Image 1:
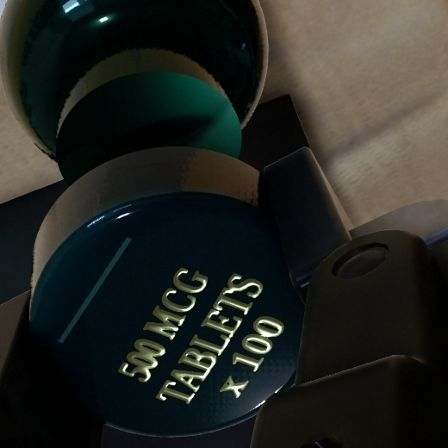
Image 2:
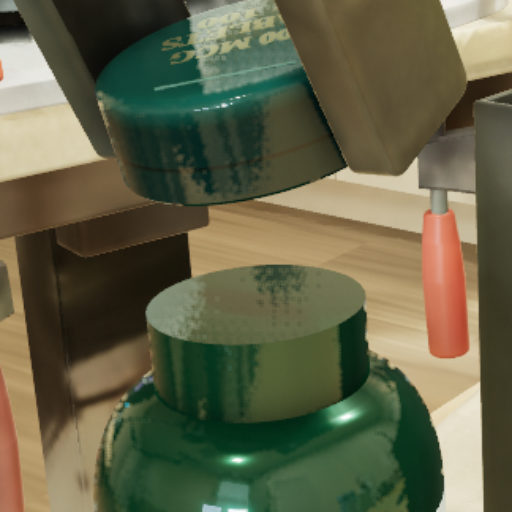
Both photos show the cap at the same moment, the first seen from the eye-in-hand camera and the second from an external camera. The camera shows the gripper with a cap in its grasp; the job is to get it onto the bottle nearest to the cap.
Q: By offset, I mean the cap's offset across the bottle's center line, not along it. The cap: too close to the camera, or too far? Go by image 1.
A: Too far
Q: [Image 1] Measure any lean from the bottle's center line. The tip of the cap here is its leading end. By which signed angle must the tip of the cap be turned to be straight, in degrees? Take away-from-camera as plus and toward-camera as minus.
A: -13°
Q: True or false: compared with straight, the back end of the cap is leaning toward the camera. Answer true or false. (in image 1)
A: true
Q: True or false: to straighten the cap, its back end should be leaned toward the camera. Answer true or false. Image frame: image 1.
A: false
